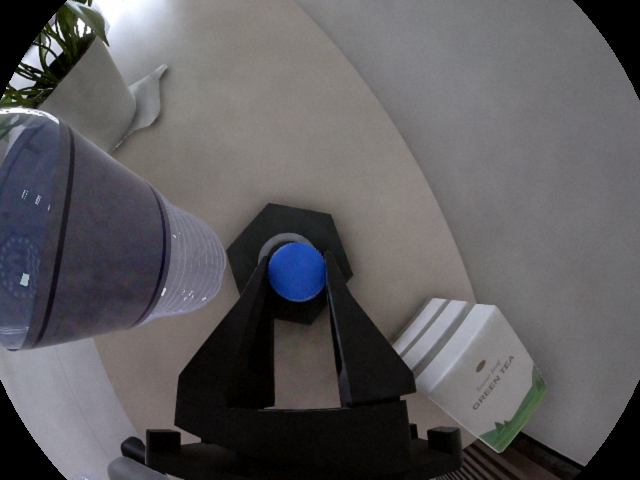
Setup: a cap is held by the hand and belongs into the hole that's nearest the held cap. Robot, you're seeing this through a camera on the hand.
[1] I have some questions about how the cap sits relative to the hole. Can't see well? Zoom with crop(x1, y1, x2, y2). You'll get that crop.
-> crop(240, 210, 360, 330)
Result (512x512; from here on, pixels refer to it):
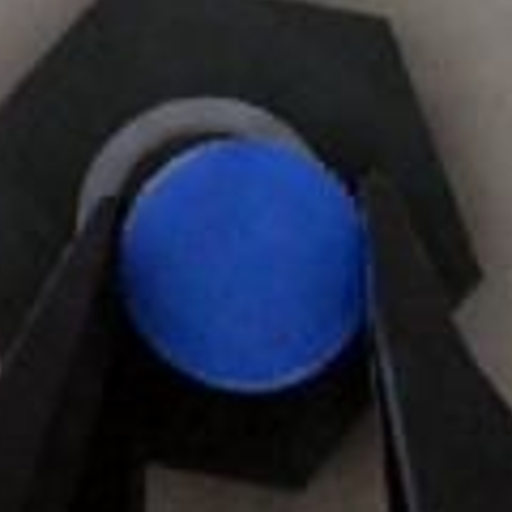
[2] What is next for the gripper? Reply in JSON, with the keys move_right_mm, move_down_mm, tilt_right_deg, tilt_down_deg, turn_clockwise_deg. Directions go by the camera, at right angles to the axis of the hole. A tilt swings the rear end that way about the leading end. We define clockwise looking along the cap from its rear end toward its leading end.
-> {"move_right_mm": -7.2, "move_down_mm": -7.1, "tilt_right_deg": 4, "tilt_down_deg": 7, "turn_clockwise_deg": 0}
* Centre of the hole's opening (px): (205, 226)
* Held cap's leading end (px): (251, 273)
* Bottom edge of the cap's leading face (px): (249, 391)
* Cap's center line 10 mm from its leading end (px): (243, 260)
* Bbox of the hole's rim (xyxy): [101, 122, 310, 331]
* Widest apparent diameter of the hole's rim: 210 px
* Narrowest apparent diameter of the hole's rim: 208 px
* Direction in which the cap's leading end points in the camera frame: [0.01, 0.29, 0.96]
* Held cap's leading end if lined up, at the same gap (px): (194, 216)
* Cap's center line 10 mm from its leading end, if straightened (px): (248, 271)
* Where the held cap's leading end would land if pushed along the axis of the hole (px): (254, 275)
